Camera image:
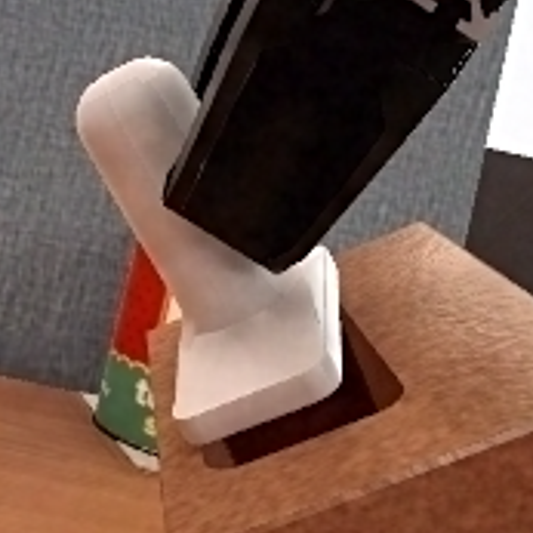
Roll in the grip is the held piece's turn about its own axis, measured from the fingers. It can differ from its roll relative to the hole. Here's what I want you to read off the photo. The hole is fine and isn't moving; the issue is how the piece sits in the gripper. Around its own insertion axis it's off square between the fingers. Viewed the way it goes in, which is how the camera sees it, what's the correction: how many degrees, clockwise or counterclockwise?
15.8 degrees counterclockwise

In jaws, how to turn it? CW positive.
-15.8°

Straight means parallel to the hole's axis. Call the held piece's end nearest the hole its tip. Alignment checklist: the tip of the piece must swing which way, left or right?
left

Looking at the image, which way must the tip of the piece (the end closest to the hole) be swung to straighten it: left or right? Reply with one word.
left

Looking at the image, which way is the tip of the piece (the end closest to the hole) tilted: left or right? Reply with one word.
right

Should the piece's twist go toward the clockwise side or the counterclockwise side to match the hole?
counterclockwise

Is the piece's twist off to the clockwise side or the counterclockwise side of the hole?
clockwise
